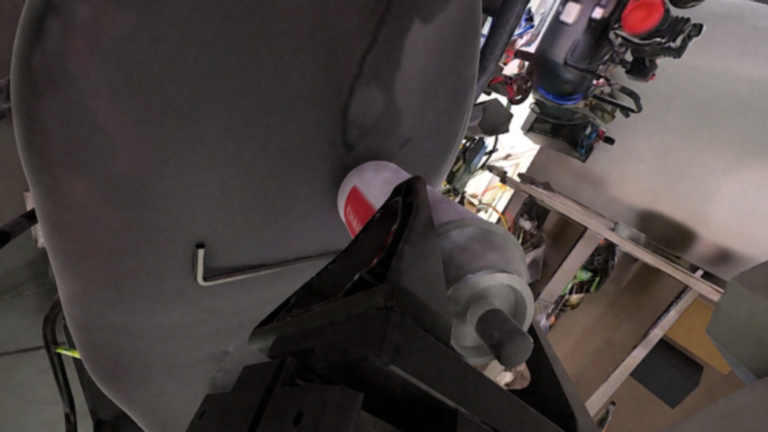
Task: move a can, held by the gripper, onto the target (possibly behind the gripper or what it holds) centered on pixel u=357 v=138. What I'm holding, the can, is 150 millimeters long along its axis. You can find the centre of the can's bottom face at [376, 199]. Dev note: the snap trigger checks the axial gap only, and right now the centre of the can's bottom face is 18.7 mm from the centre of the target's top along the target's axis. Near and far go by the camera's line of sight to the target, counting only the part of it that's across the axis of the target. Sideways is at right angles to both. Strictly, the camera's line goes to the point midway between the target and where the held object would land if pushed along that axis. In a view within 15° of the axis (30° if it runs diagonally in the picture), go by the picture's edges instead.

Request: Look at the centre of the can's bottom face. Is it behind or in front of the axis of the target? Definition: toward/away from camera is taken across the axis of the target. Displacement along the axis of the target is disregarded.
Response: behind
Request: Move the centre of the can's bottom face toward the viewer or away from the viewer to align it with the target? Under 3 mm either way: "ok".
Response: toward
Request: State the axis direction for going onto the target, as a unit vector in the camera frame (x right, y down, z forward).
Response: [-0.58, -0.52, 0.62]
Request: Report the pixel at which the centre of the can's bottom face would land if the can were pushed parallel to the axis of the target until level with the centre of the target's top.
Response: [360, 186]
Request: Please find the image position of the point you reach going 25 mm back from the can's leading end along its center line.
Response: [386, 210]
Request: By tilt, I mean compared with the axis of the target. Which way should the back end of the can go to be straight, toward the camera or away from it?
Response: Away from the camera, by 27°.
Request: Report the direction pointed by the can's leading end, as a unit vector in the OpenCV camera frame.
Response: [-0.27, -0.31, 0.91]
